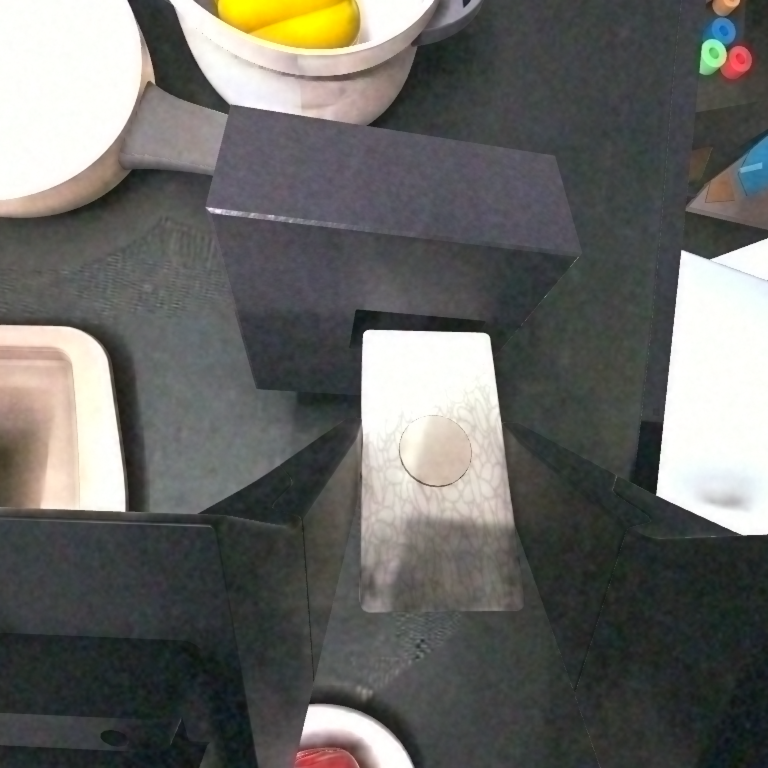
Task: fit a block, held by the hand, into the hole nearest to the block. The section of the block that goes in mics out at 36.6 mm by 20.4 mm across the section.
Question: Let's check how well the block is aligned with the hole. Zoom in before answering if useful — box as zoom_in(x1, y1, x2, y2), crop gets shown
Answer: zoom_in(210, 290, 640, 720)
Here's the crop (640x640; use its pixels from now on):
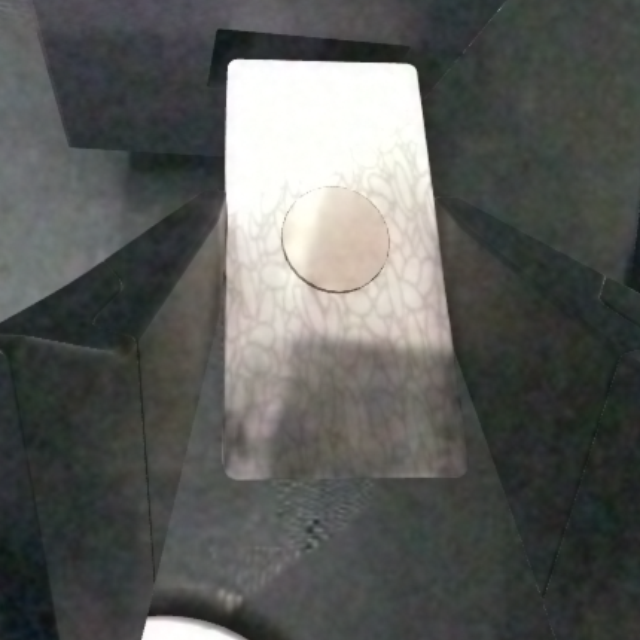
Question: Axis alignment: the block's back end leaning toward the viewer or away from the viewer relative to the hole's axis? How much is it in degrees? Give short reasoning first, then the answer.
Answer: Leading end at (315,86)
50 mm back along its center line: (328,339)
If it were straight, that would be at (329,338)
The difference has a component of 0.3 px away from the viewer
At about 0.76 px/mm, that's 0.3 / 0.76 = 0.4 mm
Its back end leans asin(0.4 / 50) = 0° that way
Answer: 0 degrees
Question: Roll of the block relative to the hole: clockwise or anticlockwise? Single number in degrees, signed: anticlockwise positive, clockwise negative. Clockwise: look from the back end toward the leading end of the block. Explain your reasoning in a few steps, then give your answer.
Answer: Across its leading end, its midline runs from (227,83) to (401,88)
Matched to the hole, that would run from (228,79) to (399,92)
So it's rolled about 5° anticlockwise
Answer: 5
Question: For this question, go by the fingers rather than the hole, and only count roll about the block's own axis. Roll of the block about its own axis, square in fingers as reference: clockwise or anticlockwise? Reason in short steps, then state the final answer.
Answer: Across its leading end, its midline runs from (227,83) to (401,88)
Square in the fingers, that would run from (227,87) to (403,85)
So it's rolled about 4° clockwise
Answer: clockwise
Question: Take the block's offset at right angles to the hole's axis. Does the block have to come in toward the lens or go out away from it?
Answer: in
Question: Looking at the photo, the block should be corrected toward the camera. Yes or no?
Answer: Yes
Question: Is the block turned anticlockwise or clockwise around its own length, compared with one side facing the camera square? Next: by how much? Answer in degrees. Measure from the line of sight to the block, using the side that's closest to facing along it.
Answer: clockwise, 10 degrees
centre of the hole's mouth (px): (303,67)
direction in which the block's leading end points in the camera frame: [-0.01, -0.91, 0.42]
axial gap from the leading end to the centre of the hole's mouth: 2.4 mm
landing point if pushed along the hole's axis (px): (314,76)
